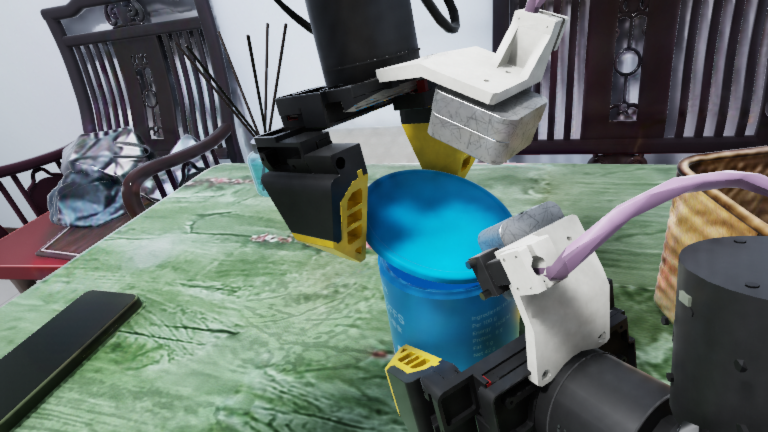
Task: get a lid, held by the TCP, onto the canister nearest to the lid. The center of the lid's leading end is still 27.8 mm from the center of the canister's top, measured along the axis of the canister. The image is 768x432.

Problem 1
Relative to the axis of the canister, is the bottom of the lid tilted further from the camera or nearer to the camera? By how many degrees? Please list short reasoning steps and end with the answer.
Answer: Bottom at (437, 221)
10 mm back along its center line: (441, 209)
If it were straight, that would be at (436, 208)
The difference has a component of 1.2 px nearer to the camera
At about 0.83 px/mm, that's 1.2 / 0.83 = 1.4 mm
Its tail end leans asin(1.4 / 10) = 8° that way, so its bottom points further from the camera
Answer: 8° further
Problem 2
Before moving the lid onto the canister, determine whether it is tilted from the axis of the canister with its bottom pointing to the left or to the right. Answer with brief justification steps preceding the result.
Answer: Bottom at (437, 221)
10 mm back along its center line: (441, 209)
If it were straight, that would be at (436, 208)
The difference has a component of 4.8 px to the right
At about 1.65 px/mm, that's 4.8 / 1.65 = 2.9 mm
Its tail end leans asin(2.9 / 10) = 17° that way, so its bottom points to the left
Answer: Left
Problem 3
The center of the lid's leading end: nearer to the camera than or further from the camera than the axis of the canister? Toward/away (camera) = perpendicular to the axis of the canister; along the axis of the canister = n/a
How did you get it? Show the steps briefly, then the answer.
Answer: Bottom at (437, 221), canister at (447, 247)
Gap along the axis ≈ 27.8 mm
Pushed straight on, it lands at (440, 257)
Its miss has a component of 9.8 px nearer to the camera
Scale that way ≈ 0.89 px/mm
Offset = 9.8 / 0.89 = 11.0 mm
Answer: Nearer
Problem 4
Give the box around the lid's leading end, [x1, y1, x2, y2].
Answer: [357, 174, 516, 284]
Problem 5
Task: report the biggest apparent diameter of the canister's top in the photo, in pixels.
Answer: 134
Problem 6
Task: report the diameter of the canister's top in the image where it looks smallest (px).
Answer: 78
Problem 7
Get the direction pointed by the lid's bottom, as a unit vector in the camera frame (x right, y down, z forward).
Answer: [-0.15, 0.75, 0.64]
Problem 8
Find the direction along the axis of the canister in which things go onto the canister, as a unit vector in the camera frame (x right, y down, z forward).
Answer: [0.14, 0.85, 0.50]
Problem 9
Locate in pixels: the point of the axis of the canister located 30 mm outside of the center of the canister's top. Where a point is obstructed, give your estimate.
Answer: (444, 209)
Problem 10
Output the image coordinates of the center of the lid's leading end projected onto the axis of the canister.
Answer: (444, 212)
